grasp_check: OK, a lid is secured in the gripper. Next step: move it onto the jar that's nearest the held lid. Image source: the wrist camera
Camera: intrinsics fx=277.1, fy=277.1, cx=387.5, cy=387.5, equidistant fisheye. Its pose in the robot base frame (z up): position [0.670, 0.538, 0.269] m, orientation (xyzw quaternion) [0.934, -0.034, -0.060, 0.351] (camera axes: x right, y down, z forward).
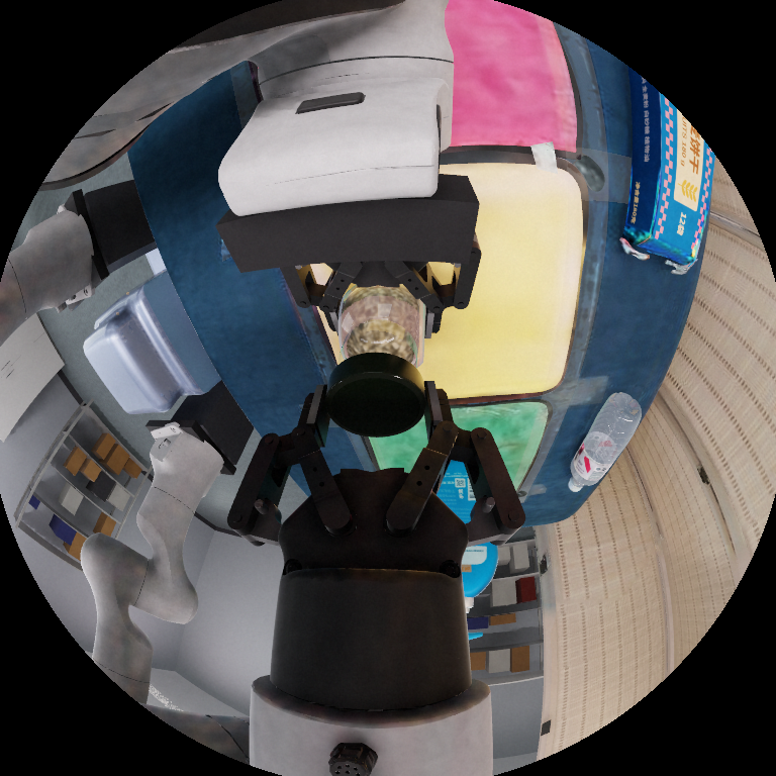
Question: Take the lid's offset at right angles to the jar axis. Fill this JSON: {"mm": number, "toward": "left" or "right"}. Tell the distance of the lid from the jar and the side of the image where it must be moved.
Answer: {"mm": 2.4, "toward": "left"}

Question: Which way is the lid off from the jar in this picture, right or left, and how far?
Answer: Right, 2.4 mm

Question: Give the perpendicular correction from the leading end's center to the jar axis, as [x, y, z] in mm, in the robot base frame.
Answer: [-2.5, 0.1, 0.0]

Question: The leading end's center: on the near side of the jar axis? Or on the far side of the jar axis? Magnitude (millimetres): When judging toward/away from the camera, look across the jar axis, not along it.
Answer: Near side, 0.6 mm

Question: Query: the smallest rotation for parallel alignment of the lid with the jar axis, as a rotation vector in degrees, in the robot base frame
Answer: [-5, -5, 0]

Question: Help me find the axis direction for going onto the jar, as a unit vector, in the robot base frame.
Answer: [0.00, 0.00, -1.00]

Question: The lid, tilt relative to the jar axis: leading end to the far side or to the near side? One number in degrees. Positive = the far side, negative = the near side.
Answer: -3.6

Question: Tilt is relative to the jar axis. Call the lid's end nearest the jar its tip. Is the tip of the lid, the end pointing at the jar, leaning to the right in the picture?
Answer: No
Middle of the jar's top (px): (378, 356)
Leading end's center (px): (376, 389)
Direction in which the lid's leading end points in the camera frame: [-0.01, -0.72, 0.69]
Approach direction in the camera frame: [0.09, -0.66, 0.75]
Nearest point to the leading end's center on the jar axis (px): (372, 389)
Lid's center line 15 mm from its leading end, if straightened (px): (373, 404)
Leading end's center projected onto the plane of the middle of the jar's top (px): (382, 356)
